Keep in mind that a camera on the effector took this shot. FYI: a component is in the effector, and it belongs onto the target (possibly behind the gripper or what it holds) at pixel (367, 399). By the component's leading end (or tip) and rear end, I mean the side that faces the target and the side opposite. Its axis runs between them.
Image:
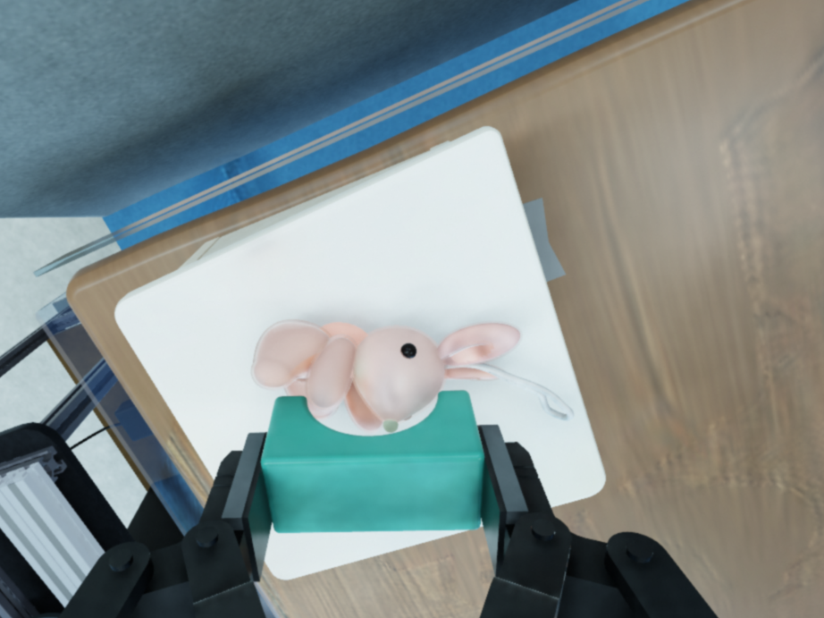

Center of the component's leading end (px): (372, 427)
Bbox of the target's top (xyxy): [97, 126, 611, 586]
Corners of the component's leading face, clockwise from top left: (275, 394), (468, 387), (465, 458), (286, 462)
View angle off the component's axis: 40.2°
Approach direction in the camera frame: [0.05, -0.39, 0.92]
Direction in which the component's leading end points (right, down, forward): [0.04, -0.50, 0.87]
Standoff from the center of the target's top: 32.0 mm
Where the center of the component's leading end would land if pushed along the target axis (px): (373, 378)

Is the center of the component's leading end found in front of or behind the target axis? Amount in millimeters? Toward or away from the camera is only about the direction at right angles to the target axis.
9.0 mm in front

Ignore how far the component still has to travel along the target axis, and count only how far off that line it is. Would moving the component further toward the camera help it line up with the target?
No

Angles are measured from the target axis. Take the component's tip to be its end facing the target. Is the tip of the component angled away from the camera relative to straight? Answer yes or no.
no

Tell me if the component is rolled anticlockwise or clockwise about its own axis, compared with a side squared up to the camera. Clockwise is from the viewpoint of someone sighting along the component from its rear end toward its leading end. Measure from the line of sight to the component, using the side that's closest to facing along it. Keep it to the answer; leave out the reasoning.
Anticlockwise

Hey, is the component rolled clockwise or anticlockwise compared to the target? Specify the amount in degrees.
19.3° clockwise
